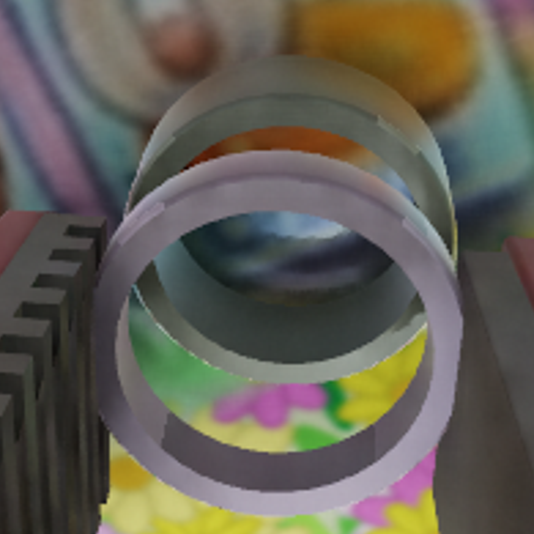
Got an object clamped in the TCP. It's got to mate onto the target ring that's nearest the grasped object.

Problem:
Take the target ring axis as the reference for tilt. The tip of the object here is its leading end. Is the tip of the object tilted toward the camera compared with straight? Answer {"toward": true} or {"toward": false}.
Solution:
{"toward": false}
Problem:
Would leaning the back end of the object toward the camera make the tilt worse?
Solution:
Yes
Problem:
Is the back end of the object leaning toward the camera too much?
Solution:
Yes
